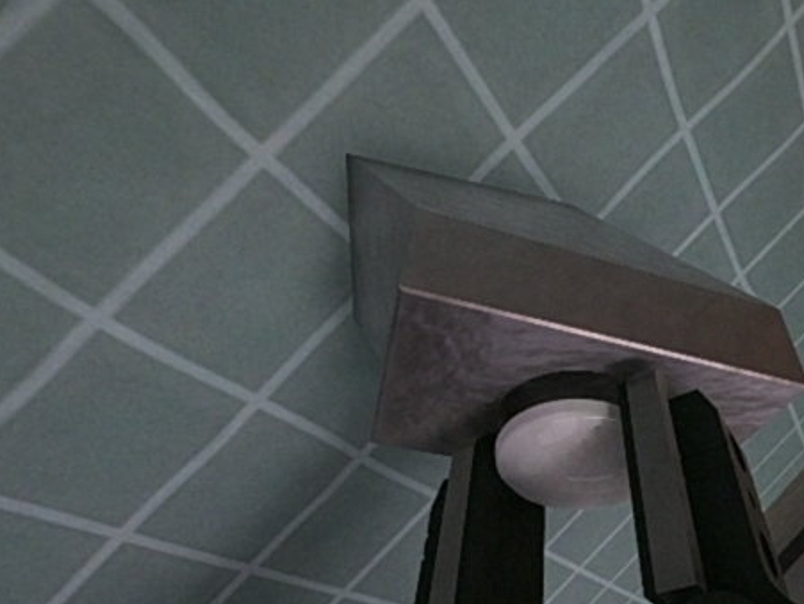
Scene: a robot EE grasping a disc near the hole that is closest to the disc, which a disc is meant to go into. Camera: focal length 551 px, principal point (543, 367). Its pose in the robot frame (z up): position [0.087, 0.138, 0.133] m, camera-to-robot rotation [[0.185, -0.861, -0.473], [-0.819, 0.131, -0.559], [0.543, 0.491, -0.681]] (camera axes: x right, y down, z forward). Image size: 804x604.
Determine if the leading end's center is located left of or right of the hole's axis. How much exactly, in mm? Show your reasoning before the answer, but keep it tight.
Leading end at (576, 431), hole at (573, 419)
Gap along the axis ≈ 4.5 mm
Pushed straight in, it lands at (575, 411)
Its miss has a component of 2.4 px right
Scale that way ≈ 5.13 px/mm
Offset = 2.4 / 5.13 = 0.5 mm
So: right, 0.5 mm
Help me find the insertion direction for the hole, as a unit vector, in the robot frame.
[0.35, -0.46, -0.81]
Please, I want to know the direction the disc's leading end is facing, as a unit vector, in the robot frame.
[0.27, -0.52, -0.81]
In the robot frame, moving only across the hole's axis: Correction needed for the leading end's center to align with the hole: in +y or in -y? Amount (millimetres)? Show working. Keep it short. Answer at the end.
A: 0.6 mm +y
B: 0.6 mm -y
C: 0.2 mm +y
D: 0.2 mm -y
Move right ≈ -0.5 mm, along [0.25, -0.79, 0.56]
Move away from the camera ≈ 2.6 mm, along [-0.90, -0.40, -0.17]
y: -0.5 × -0.79 + 2.6 × -0.4 = -0.6 mm
So: B
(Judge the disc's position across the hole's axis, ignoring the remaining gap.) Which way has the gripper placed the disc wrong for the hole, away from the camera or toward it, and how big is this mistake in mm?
Toward the camera, 2.6 mm.
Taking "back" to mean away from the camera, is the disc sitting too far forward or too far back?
too far forward
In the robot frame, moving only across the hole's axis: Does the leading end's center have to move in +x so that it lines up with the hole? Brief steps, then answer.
Move right ≈ -0.5 mm, along [0.25, -0.79, 0.56]
Move away from the camera ≈ 2.6 mm, along [-0.90, -0.40, -0.17]
x: -0.5 × 0.25 + 2.6 × -0.9 = -2.5 mm
So: no
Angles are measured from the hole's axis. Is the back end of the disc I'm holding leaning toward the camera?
Yes.
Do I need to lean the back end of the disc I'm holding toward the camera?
No.
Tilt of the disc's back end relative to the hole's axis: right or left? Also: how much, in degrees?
left, 1 deg
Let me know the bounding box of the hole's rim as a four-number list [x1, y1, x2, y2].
[496, 370, 650, 459]
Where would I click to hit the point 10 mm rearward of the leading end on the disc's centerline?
(577, 475)
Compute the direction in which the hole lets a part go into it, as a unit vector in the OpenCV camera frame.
[0.00, -0.76, 0.65]
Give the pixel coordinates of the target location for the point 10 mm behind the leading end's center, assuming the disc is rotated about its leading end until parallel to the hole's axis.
(578, 478)
